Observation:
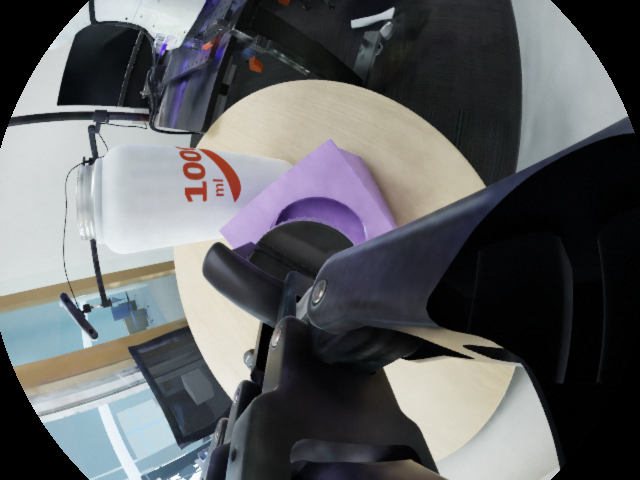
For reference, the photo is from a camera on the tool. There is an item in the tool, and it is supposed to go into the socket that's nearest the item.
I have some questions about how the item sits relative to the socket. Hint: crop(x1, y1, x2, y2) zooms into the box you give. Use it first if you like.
crop(200, 180, 380, 360)
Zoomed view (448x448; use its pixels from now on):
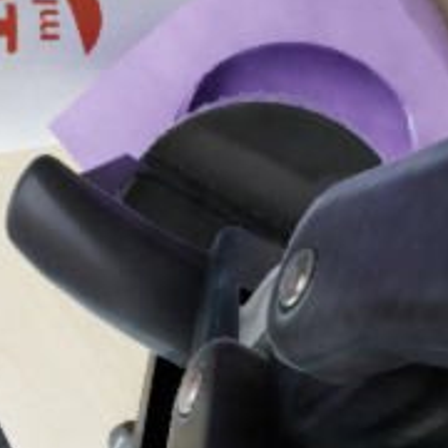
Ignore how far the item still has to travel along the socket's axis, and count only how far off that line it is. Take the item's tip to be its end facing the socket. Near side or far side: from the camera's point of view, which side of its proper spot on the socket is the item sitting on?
Far side
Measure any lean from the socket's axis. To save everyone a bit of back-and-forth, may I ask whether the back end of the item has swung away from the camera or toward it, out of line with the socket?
Toward
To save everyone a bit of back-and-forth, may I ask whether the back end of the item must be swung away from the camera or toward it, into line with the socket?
Away
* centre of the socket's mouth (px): (292, 171)
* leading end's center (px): (265, 224)
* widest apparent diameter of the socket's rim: 254 px
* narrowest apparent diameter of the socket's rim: 238 px
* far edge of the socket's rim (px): (268, 279)
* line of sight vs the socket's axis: 21°
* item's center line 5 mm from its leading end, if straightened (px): (263, 232)
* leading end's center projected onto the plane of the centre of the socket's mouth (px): (270, 203)
